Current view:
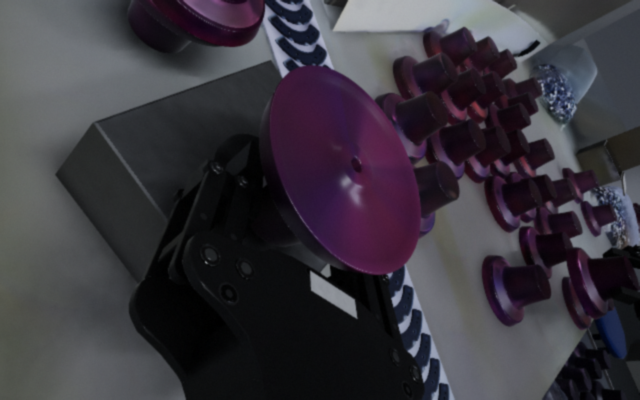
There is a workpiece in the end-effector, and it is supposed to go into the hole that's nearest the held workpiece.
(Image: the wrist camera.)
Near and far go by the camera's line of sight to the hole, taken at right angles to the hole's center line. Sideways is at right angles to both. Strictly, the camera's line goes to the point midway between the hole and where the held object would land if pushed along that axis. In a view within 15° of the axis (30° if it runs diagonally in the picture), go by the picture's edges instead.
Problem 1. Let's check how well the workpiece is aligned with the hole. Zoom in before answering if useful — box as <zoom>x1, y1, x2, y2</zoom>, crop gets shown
<zoom>120, 90, 400, 370</zoom>
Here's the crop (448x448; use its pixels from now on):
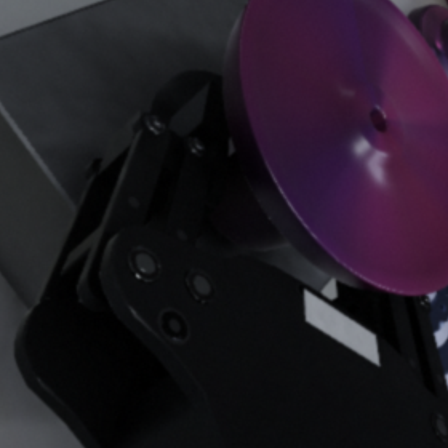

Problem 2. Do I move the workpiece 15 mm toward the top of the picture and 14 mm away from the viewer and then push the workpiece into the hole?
Yes. It's already straight, so go ahead.

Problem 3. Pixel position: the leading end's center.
(249, 185)

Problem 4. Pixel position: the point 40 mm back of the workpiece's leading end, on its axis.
(359, 130)

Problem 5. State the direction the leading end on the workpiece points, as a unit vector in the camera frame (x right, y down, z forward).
[-0.70, 0.33, 0.64]

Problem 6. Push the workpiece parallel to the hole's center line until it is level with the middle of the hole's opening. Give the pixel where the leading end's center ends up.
(214, 203)

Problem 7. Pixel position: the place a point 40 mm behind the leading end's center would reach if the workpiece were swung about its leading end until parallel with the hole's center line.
(356, 129)
